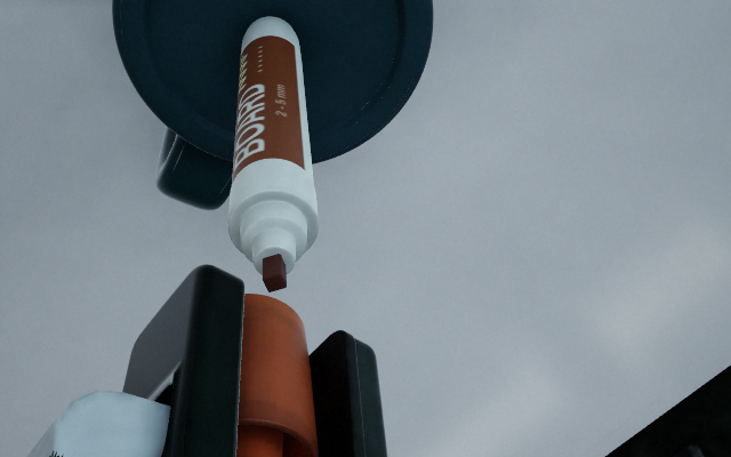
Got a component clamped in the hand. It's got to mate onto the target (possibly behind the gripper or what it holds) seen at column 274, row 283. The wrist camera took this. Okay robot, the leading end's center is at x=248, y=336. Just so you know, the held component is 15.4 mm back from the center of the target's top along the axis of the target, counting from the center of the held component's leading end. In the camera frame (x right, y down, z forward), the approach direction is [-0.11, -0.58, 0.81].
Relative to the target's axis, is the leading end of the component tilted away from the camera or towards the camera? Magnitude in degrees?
Away, 0.6 deg

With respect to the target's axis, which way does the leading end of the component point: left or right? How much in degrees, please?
0.0 deg

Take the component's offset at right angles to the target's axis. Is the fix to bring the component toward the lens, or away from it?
Away from the lens, 2.0 mm.

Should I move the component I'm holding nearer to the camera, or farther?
I should move it farther.

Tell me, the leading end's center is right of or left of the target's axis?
Left

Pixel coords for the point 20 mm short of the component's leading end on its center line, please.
x=246, y=435

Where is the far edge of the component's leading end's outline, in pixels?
x=249, y=376

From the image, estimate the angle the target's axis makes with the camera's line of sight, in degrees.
39.8 deg

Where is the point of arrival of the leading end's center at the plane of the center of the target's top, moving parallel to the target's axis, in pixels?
x=250, y=275

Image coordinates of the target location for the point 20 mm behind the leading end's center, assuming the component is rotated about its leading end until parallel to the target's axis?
x=246, y=436
